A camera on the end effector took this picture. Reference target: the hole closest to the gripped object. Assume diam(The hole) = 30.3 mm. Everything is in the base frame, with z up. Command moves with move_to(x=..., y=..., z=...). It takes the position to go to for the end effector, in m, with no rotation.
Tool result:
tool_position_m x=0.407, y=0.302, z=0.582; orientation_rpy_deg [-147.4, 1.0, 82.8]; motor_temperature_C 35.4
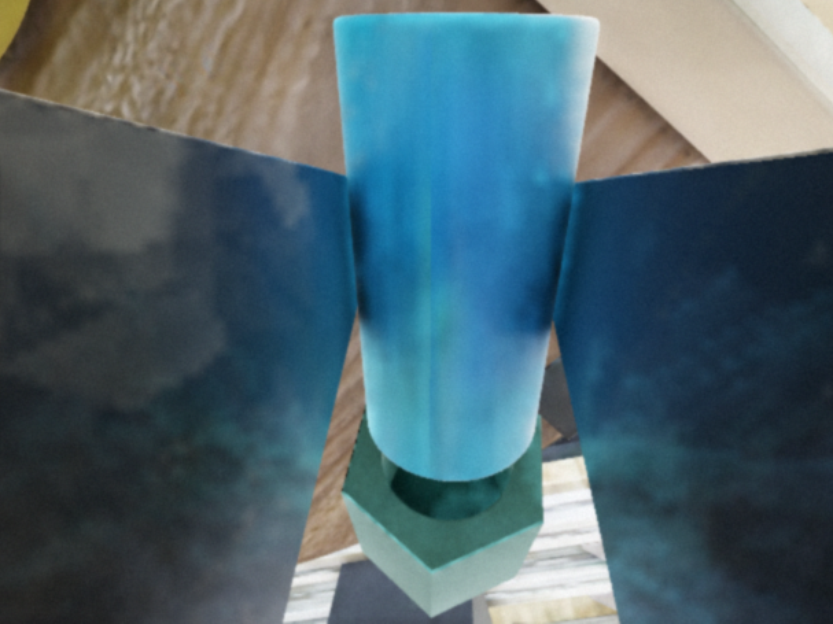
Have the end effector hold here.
move_to(x=0.407, y=0.302, z=0.582)
